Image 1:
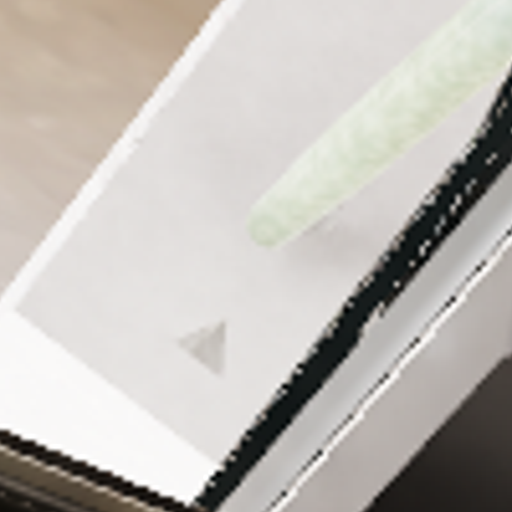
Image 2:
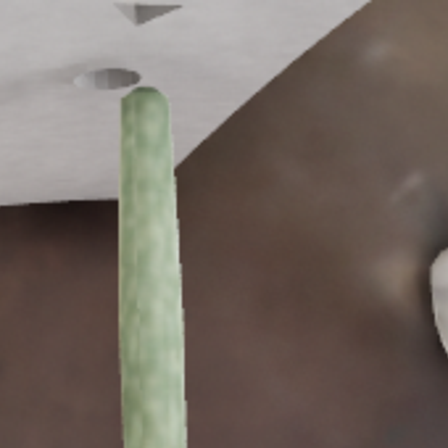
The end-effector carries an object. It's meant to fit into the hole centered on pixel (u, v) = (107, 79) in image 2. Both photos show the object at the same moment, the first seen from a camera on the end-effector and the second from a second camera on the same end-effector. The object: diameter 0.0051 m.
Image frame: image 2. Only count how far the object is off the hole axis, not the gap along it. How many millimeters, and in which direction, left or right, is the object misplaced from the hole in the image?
3.0 mm, right
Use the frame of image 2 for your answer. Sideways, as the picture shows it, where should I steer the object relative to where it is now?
Further left
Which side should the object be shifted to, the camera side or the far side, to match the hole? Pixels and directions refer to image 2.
The far side, 5.3 mm.
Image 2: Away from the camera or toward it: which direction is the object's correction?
Away from the camera.
